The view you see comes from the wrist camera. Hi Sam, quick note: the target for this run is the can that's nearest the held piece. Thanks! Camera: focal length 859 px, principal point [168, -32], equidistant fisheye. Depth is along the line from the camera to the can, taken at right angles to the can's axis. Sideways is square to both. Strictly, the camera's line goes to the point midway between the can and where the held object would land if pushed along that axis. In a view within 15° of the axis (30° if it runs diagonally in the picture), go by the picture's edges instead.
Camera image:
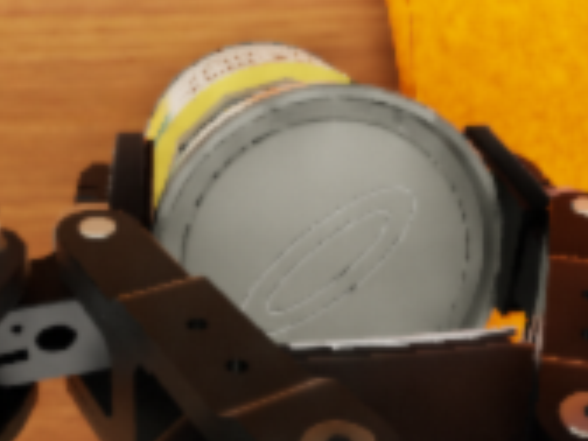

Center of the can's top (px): [288, 208]
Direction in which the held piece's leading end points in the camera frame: [-0.01, 0.05, 1.00]
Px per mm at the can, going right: 4.6
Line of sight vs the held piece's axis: 19°
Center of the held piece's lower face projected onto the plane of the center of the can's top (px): [291, 203]
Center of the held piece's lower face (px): [318, 248]
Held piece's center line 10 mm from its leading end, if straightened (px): [330, 266]
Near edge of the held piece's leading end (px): [234, 106]
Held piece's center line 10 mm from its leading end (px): [328, 262]
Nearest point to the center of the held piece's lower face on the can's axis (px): [315, 253]
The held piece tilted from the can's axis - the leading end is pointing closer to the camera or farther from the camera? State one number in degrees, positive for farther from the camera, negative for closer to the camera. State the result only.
4
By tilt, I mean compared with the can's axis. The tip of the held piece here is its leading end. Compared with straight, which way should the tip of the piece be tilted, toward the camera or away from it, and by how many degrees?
Toward the camera, 4°
